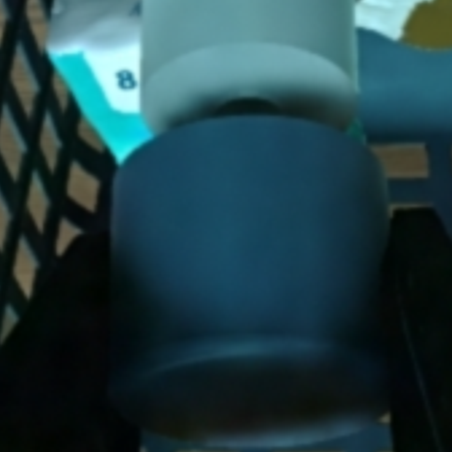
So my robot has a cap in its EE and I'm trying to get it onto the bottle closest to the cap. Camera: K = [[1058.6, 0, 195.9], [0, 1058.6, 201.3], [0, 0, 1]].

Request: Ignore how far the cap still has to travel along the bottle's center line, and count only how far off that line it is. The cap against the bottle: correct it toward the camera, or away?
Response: toward the camera

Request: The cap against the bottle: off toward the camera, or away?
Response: away
